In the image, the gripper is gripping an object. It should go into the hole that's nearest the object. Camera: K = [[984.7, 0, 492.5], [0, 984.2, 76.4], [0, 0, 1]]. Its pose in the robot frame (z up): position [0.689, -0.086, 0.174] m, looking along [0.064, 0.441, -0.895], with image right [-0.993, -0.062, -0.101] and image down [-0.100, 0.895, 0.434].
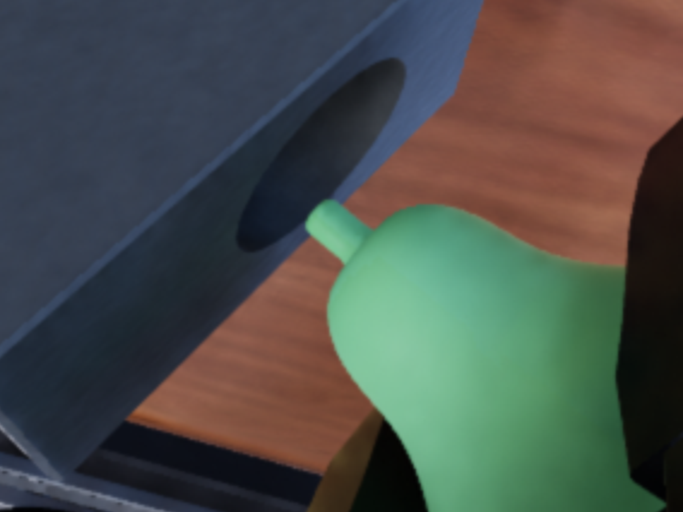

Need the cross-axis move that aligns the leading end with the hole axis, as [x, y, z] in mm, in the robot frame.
[-2.8, -1.2, -5.3]
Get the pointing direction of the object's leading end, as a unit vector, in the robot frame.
[0.85, -0.40, -0.35]
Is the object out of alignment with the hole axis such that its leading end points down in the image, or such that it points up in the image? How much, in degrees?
0°
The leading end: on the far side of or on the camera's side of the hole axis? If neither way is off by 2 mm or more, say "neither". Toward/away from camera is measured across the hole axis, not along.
Camera's side
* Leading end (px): (315, 211)
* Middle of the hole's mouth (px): (325, 156)
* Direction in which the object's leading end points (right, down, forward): [-0.78, -0.60, 0.19]
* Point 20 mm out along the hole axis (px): (463, 269)
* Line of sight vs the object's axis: 76°
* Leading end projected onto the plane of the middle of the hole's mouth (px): (287, 187)
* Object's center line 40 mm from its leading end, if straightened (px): (615, 463)
